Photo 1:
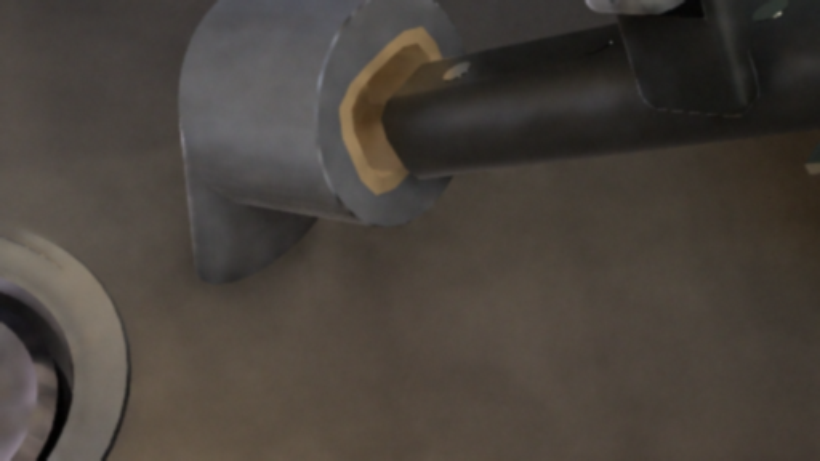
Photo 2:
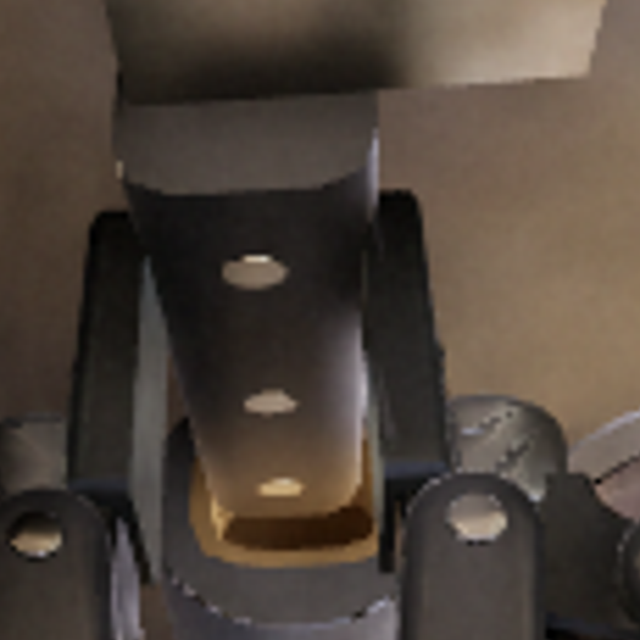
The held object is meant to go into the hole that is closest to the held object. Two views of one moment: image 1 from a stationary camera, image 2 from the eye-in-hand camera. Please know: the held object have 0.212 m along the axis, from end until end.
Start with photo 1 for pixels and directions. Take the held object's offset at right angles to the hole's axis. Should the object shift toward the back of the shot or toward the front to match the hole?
Toward the front
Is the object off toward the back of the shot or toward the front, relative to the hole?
Toward the back
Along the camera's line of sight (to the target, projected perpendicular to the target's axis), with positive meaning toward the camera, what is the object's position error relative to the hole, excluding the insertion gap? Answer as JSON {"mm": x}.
{"mm": -3.9}
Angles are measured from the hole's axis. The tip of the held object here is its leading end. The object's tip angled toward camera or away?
away
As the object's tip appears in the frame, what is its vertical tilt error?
Tip tilted down
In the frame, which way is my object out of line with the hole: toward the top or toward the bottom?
bottom
